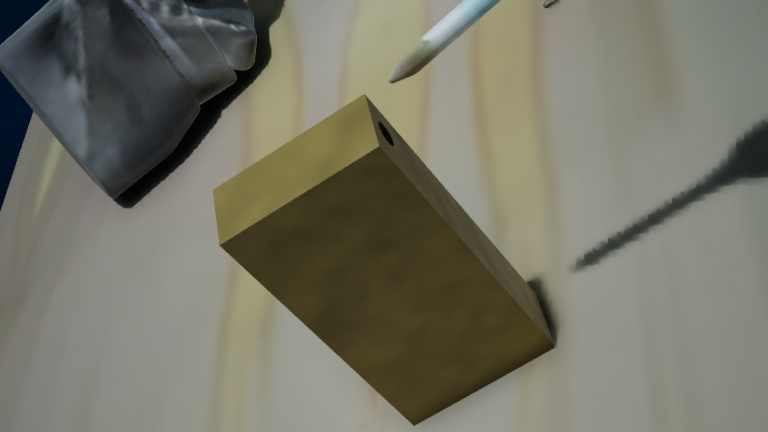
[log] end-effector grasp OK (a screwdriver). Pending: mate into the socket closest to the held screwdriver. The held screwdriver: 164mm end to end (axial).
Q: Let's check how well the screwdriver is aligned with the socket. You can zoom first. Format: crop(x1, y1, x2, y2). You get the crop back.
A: crop(280, 0, 490, 210)
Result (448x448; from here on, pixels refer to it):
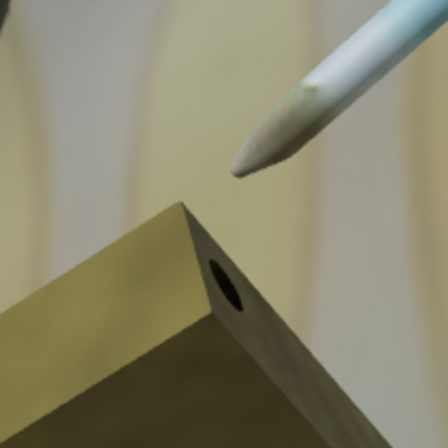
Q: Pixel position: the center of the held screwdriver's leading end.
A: (233,174)
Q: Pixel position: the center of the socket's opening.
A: (226,285)
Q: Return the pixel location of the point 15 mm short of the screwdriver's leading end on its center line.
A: (334,82)
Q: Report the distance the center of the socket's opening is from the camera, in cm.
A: 32.3 cm
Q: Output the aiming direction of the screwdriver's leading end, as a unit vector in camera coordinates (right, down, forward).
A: [-0.72, 0.63, 0.30]
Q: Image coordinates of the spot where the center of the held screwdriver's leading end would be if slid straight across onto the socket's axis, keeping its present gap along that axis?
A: (284,248)
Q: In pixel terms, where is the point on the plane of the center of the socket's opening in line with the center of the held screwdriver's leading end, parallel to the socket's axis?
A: (174,211)
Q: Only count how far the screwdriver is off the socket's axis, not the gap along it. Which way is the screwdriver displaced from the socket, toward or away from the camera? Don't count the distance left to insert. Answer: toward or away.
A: toward
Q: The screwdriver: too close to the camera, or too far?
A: Too close
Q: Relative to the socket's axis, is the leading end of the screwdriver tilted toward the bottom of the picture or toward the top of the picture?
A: down
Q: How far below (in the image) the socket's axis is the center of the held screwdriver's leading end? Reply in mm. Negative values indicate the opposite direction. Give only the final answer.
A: -9.8
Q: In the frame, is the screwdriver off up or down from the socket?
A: up
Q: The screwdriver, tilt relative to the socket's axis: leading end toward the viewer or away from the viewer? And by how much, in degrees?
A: away, 2.5°
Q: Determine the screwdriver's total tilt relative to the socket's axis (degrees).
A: 9.9°
